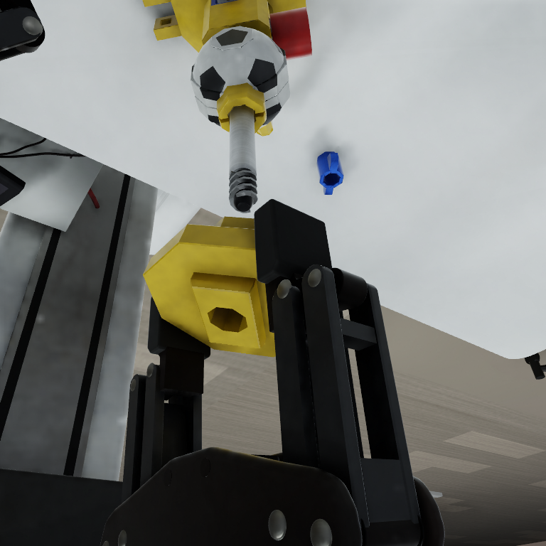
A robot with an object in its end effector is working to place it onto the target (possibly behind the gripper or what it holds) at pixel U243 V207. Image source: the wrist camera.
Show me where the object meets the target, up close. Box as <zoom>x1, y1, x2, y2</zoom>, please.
<zoom>150, 130, 370, 350</zoom>
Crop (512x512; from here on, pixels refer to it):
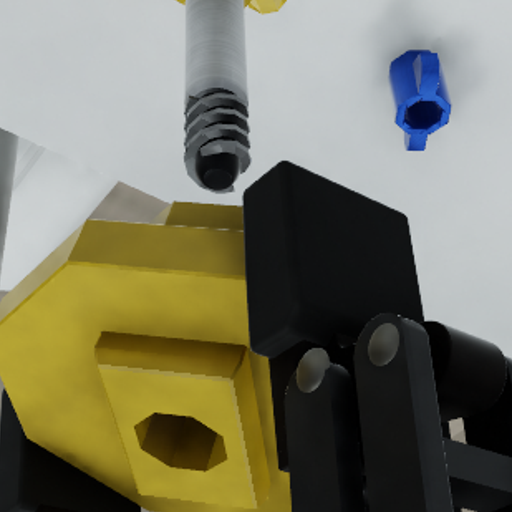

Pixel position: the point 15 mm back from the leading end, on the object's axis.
(205, 368)

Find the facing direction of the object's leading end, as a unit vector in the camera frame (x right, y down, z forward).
[0.20, -0.74, 0.64]

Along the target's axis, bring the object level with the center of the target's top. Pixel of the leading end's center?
(229, 149)

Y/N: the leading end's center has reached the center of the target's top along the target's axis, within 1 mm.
No

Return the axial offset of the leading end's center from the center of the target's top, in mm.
25.2

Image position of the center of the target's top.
(217, 179)

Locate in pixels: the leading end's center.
(233, 282)

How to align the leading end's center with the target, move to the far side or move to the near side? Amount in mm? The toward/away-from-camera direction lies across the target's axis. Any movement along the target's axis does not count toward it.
6.0 mm to the far side

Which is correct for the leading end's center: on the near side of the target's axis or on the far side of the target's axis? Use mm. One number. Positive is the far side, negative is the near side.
-6.0

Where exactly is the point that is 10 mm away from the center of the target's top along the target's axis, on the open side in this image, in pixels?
(218, 228)

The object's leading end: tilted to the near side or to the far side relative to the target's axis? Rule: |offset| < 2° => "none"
Far side

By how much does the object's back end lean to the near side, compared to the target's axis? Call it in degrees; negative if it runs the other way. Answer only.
4

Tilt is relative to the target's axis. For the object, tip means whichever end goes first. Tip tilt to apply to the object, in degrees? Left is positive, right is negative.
+15°

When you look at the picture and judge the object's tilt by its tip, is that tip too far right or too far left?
The tip is too far right.

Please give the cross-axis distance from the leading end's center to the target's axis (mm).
6.3

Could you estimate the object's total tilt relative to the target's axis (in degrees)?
15
